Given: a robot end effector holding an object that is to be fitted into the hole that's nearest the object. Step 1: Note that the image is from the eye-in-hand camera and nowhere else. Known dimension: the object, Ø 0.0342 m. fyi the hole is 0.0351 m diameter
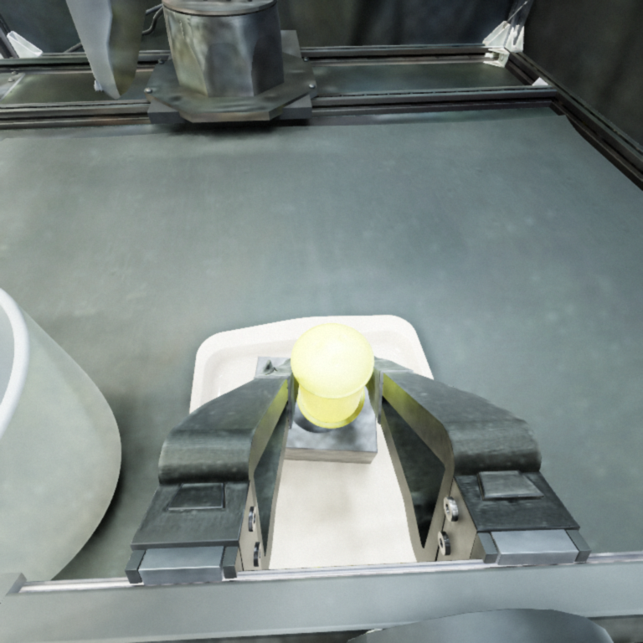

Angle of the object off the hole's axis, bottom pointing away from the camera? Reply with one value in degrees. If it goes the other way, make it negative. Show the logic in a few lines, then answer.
Bottom at (330, 394)
30 mm back along its center line: (331, 369)
If it were straight, that would be at (333, 367)
The difference has a component of 2.5 px toward the camera
At about 2.11 px/mm, that's 2.5 / 2.11 = 1.2 mm
Its rear end leans asin(1.2 / 30) = 2° that way, so its bottom points away from the camera
So: 2
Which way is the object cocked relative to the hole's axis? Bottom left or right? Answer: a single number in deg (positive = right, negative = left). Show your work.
Bottom at (330, 394)
30 mm back along its center line: (331, 369)
If it were straight, that would be at (333, 367)
The difference has a component of 1.3 px left
At about 2.34 px/mm, that's 1.3 / 2.34 = 0.6 mm
Its rear end leans asin(0.6 / 30) = 1° that way, so its bottom points right
So: 1
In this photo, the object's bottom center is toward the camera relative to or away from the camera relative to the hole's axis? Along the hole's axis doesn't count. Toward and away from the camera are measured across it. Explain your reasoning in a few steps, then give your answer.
Bottom at (330, 394), hole at (319, 400)
Gap along the axis ≈ 14.2 mm
Pushed straight in, it lands at (329, 404)
Its miss has a component of 3.3 px toward the camera
Scale that way ≈ 1.78 px/mm
Offset = 3.3 / 1.78 = 1.9 mm
So: toward
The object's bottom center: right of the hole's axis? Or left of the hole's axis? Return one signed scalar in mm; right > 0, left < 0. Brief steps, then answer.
Bottom at (330, 394), hole at (319, 400)
Gap along the axis ≈ 14.2 mm
Pushed straight in, it lands at (329, 404)
Its miss has a component of 10.5 px right
Scale that way ≈ 1.85 px/mm
Offset = 10.5 / 1.85 = 5.7 mm
So: 5.7
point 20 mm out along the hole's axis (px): (319, 385)
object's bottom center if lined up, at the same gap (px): (319, 389)
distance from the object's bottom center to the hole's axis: 5.9 mm
